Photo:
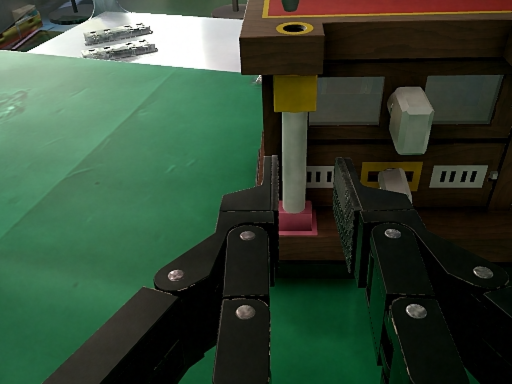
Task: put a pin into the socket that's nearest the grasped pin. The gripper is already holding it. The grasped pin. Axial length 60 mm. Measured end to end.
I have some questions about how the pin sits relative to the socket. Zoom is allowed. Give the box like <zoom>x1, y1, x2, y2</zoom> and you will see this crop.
<zoom>240, 0, 340, 100</zoom>
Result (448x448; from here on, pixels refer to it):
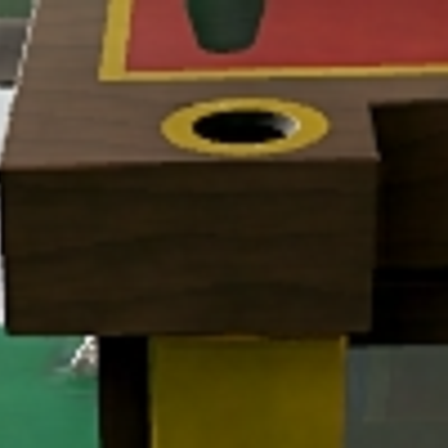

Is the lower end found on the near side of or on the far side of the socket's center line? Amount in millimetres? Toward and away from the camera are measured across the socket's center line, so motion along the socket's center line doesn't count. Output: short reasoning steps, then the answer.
Lower end at [226, 49], socket at [244, 126]
Gap along the axis ≈ 7.6 mm
Pushed straight in, it lands at [225, 151]
Its miss has a component of 25.5 px to the near side
Scale that way ≈ 4.4 px/mm
Offset = 25.5 / 4.4 = 5.8 mm
Answer: 5.8 mm to the near side
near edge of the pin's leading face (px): [226, 55]
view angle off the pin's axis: 80 degrees
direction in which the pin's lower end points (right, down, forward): [0.05, 0.86, 0.51]
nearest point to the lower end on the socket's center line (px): [245, 25]
